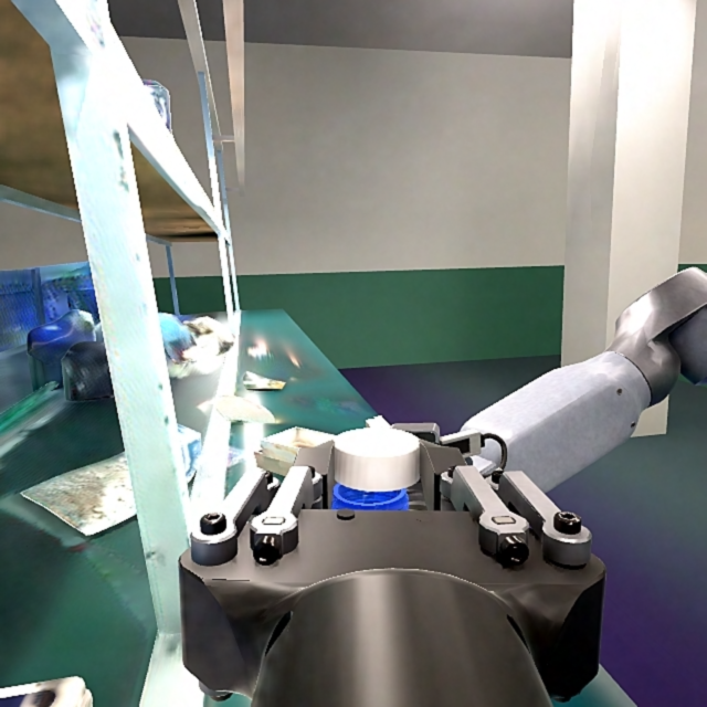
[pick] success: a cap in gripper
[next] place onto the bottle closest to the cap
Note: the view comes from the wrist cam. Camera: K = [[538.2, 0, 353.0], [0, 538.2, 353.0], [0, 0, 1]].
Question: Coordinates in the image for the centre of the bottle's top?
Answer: (369,489)
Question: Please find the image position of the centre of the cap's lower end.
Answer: (376,474)
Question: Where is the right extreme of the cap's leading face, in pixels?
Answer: (420,474)
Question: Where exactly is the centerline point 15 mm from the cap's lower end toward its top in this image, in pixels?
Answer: (376,440)
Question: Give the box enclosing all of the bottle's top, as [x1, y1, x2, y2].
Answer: [332, 475, 406, 505]
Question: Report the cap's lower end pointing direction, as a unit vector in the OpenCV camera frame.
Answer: [0.00, 0.99, 0.15]
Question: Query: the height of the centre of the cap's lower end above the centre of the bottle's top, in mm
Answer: 3.6 mm
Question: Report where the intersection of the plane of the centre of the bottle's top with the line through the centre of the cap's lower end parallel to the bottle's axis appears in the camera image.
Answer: (376,482)
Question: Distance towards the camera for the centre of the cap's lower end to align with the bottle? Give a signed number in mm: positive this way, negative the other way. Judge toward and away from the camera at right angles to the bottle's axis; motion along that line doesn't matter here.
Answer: 6.6
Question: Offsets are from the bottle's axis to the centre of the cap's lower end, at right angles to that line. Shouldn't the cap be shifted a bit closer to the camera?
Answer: Yes
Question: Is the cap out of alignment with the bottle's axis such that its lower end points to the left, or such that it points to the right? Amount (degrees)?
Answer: Left, 1°
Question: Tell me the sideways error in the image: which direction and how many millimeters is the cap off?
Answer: Right, 3.1 mm
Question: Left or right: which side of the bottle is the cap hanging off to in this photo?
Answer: right
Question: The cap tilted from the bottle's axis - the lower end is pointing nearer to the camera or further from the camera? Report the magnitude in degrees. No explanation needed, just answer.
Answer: Nearer, 1°
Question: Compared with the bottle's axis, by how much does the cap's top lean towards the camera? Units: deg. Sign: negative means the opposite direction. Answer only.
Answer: -1
